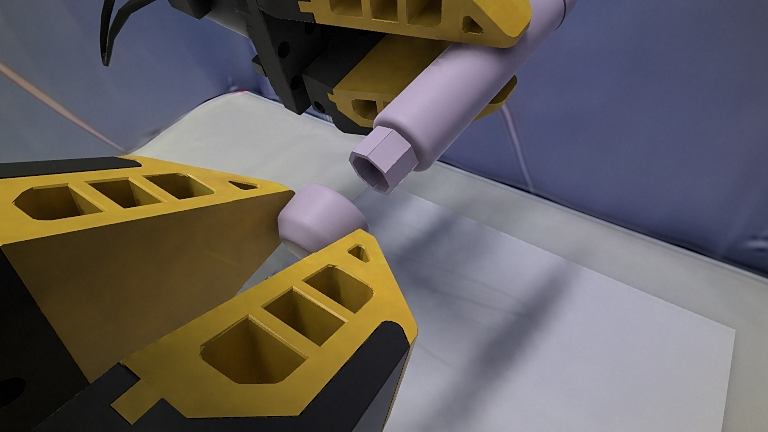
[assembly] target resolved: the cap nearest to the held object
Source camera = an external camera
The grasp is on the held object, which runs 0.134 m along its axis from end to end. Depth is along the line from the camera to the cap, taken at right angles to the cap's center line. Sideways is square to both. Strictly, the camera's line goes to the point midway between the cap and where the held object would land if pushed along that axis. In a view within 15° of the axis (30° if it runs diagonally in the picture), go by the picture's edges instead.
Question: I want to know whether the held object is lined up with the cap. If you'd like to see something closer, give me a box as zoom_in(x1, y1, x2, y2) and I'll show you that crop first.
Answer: zoom_in(200, 0, 490, 290)
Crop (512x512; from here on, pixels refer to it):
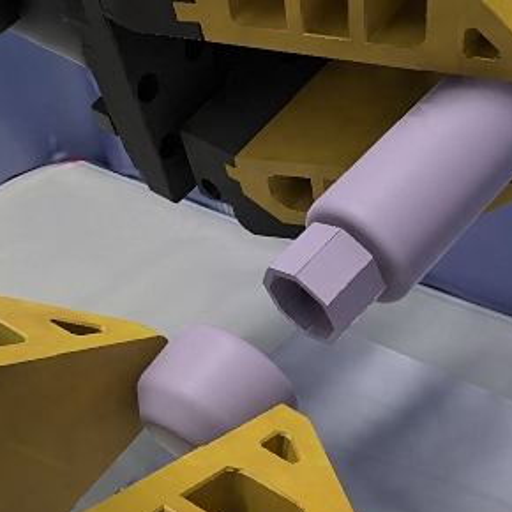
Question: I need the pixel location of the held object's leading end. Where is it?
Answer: [300, 307]
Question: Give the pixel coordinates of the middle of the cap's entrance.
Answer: [243, 367]
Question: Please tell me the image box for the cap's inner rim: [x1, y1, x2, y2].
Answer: [193, 325, 294, 406]
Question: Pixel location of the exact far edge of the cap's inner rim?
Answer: [232, 382]
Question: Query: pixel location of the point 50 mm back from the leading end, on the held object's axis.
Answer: [478, 125]
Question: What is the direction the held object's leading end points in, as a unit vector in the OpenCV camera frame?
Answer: [-0.64, 0.70, -0.32]
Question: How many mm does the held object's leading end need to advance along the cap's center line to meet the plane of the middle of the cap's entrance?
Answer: 14.7 mm
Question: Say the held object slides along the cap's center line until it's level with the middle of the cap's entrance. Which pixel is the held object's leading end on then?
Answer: [248, 376]
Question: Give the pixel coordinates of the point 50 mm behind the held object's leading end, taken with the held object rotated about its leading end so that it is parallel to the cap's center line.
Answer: [448, 114]
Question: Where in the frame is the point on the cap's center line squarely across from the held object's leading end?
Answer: [297, 297]
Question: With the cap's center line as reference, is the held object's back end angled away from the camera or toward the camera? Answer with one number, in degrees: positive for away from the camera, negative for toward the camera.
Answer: -3.6
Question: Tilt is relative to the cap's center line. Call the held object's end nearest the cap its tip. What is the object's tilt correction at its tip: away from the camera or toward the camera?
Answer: The tip needs 3.6° toward the camera.
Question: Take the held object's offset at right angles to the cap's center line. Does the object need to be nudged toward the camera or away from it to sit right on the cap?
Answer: Toward it
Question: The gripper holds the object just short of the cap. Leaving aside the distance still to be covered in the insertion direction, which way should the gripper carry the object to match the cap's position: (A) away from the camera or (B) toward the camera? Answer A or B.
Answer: B
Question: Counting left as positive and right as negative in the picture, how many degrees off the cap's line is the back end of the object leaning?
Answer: -6.2°
